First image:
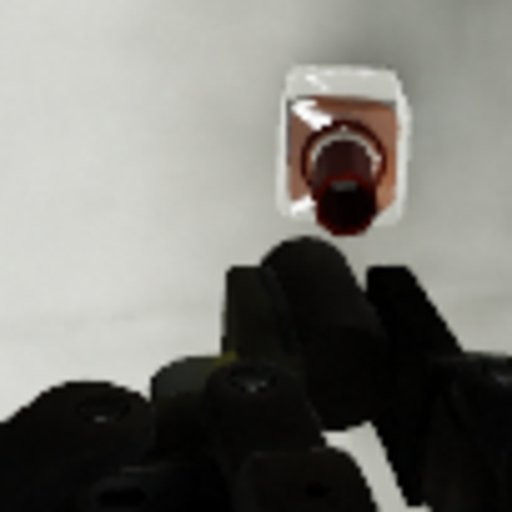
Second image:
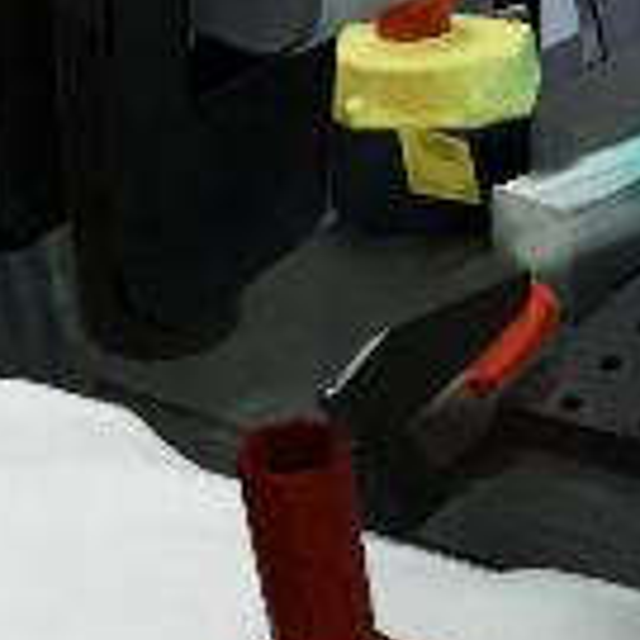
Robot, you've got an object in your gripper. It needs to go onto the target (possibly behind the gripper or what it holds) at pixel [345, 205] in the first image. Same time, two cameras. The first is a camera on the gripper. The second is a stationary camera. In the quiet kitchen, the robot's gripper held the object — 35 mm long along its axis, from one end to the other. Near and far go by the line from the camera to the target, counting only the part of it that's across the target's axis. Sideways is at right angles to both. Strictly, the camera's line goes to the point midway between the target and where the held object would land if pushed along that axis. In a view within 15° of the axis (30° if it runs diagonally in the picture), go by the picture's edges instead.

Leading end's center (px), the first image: (302, 282)
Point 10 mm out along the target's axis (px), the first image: (346, 221)
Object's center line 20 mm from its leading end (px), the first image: (323, 335)
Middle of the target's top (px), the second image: (291, 449)
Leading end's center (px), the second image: (162, 309)
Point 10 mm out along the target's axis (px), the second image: (279, 368)
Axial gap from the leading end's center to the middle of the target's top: 19.4 mm
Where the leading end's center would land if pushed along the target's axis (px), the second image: (193, 472)
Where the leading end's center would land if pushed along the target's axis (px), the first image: (304, 246)

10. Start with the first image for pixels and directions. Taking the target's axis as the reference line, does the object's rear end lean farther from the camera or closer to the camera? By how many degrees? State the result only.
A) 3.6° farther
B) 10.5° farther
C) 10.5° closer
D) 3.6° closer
A

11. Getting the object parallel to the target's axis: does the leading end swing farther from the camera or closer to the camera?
Farther

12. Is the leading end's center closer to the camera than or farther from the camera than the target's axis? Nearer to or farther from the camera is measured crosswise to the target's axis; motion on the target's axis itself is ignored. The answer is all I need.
Farther

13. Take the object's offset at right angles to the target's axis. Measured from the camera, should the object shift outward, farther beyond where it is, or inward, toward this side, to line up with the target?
Inward

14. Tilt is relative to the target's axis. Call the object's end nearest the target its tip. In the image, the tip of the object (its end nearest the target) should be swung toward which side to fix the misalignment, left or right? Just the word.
right

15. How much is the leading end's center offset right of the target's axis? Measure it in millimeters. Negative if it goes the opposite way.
-7.4

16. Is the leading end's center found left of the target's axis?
Yes
